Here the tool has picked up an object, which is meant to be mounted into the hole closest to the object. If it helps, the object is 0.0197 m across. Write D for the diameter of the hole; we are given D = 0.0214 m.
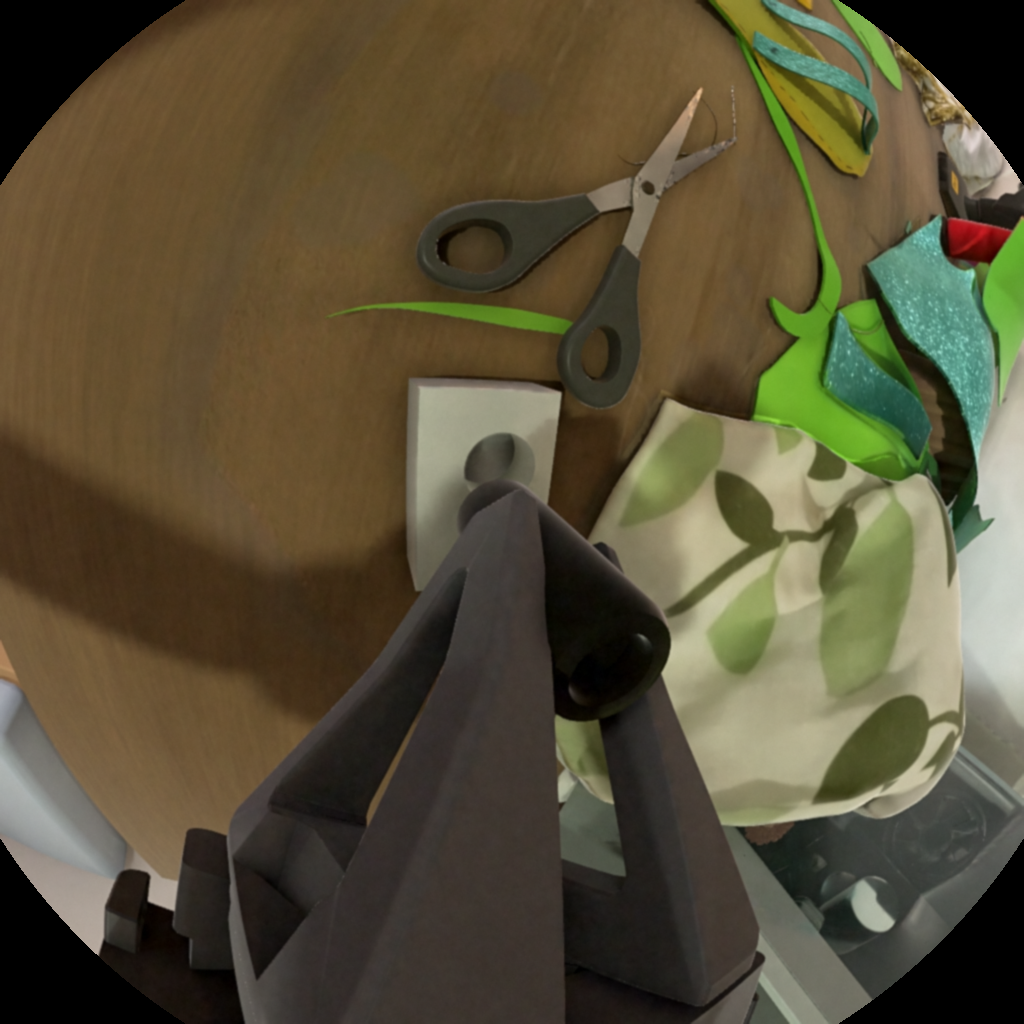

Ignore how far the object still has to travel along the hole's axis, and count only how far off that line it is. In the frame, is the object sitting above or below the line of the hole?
Below
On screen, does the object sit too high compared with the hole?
No
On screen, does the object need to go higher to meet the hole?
Yes
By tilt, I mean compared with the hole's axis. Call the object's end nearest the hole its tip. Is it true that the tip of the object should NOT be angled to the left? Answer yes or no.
no
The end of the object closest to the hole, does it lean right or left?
It leans right.
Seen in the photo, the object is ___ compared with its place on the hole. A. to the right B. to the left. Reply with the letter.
B
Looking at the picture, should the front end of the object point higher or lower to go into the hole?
higher
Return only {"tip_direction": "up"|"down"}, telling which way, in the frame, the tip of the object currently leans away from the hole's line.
{"tip_direction": "down"}
